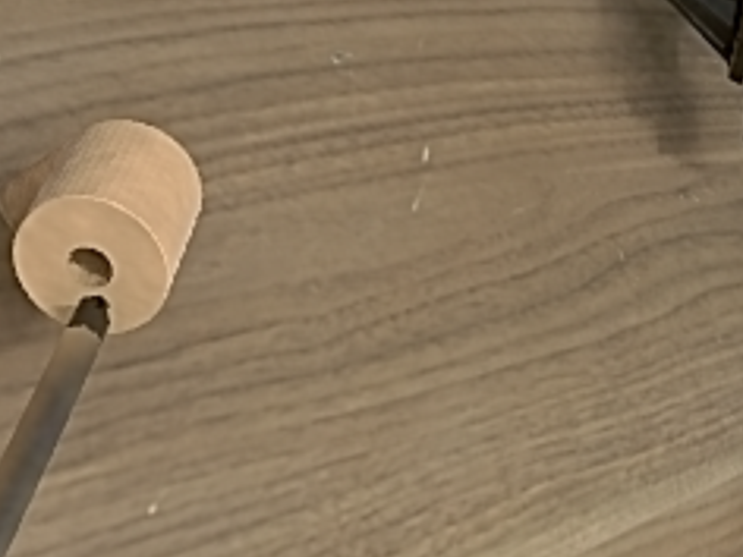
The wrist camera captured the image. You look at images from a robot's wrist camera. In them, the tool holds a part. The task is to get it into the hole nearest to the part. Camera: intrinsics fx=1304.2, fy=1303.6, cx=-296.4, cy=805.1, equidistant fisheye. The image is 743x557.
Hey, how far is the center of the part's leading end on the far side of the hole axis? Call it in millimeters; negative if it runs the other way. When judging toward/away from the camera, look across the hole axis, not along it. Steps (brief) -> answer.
Leading end at (100,300), hole at (89,267)
Gap along the axis ≈ 0.9 mm
Pushed straight in, it lands at (101,297)
Its miss has a component of 21.5 px to the far side
Scale that way ≈ 4.67 px/mm
Offset = 21.5 / 4.67 = 4.6 mm
Final answer: 4.6
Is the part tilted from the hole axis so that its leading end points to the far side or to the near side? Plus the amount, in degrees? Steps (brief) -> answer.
Leading end at (100,300)
50 mm back along its center line: (17,476)
If it were straight, that would be at (17,475)
The difference has a component of 0.9 px to the far side
At about 4.91 px/mm, that's 0.9 / 4.91 = 0.2 mm
Its rear end leans asin(0.2 / 50) = 0° that way
Final answer: 0 degrees
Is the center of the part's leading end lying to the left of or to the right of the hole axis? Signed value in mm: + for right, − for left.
4.1
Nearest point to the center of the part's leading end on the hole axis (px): (88,270)
